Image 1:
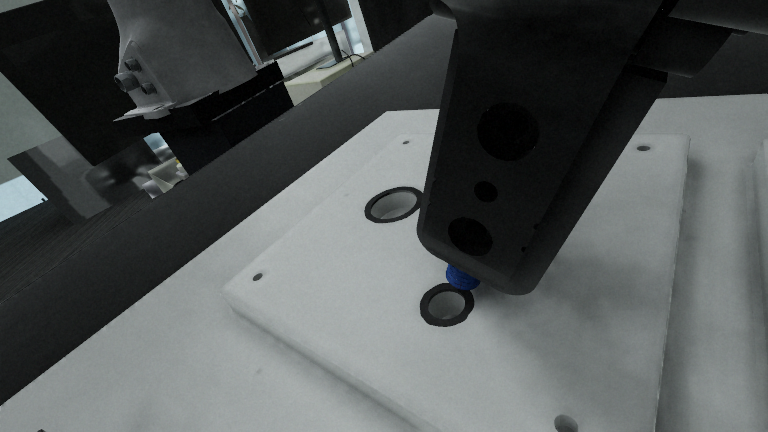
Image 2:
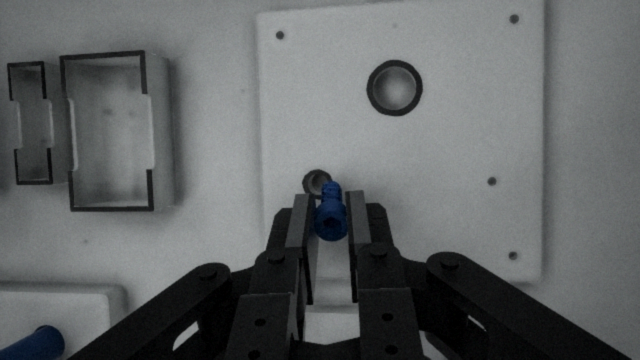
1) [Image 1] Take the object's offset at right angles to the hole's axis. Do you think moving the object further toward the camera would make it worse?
No
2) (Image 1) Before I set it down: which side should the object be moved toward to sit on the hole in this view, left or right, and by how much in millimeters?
Left, 5.3 millimeters
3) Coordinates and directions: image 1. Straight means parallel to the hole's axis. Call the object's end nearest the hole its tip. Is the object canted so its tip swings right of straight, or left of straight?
Left
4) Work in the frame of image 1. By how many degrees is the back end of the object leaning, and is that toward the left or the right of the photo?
21°, toward the right.
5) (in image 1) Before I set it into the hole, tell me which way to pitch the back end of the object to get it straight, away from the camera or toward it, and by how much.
Away from the camera by 7°
